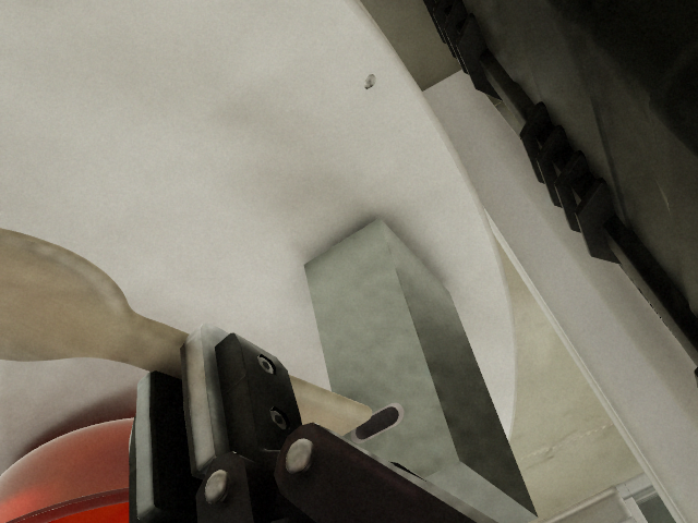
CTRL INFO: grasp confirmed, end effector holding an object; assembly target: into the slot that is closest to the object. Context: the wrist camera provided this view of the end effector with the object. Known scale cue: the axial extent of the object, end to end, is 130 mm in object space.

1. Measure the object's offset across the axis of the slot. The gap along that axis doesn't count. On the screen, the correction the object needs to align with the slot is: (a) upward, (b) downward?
(a) upward

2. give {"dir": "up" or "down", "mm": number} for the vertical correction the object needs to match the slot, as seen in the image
{"dir": "up", "mm": 3.4}

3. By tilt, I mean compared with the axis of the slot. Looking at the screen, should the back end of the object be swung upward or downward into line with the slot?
upward

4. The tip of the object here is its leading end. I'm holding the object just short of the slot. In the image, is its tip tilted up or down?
Up
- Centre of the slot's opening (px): (376, 423)
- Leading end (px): (354, 422)
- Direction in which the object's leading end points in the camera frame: [0.59, 0.37, 0.71]
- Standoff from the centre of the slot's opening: 9.6 mm
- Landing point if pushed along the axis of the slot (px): (371, 434)
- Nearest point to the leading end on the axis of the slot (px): (359, 411)
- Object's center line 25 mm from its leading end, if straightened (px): (302, 388)
